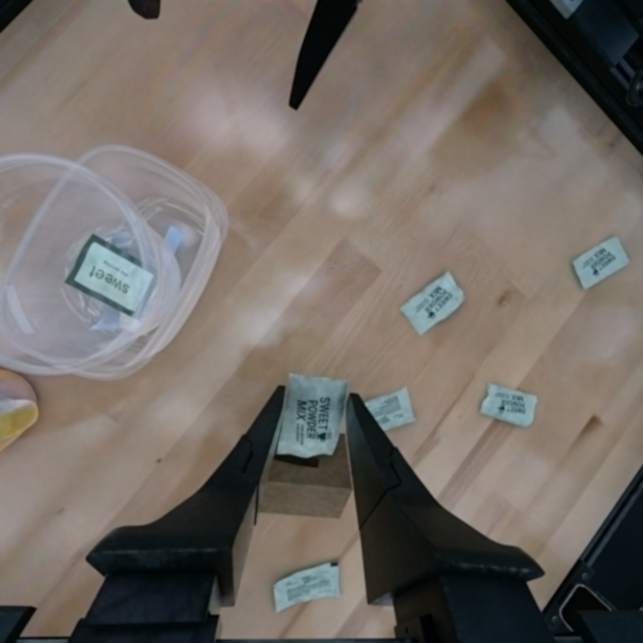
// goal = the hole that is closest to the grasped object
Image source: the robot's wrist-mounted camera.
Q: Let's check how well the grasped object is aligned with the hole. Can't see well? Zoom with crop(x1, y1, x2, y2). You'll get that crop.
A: crop(230, 330, 410, 510)
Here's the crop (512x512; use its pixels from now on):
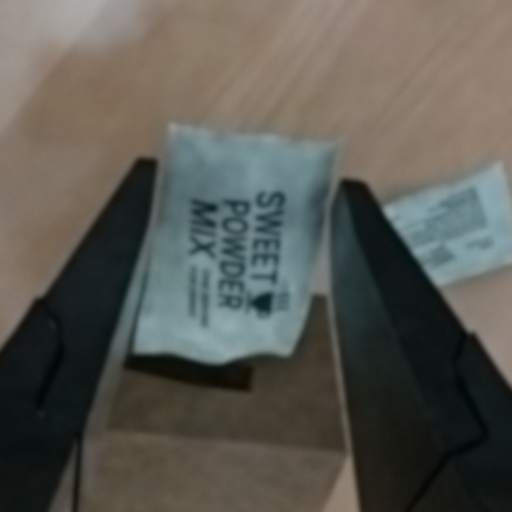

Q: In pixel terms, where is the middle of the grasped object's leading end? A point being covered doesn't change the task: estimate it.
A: (212, 356)

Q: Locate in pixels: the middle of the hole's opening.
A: (179, 369)

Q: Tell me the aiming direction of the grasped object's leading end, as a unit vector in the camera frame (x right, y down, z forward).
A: [-0.17, 0.89, 0.41]

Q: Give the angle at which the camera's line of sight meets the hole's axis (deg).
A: 33°

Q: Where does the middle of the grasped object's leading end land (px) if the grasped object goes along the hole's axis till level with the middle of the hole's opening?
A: (204, 385)

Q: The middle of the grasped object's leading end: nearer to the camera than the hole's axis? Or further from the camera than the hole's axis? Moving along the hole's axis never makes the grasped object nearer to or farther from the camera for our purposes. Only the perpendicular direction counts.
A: Nearer

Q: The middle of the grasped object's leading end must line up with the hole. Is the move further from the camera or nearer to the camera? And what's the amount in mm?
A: Further, 2.0 mm

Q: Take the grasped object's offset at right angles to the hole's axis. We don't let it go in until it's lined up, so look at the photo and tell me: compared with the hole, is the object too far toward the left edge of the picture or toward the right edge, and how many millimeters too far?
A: Toward the right edge, 6.2 mm
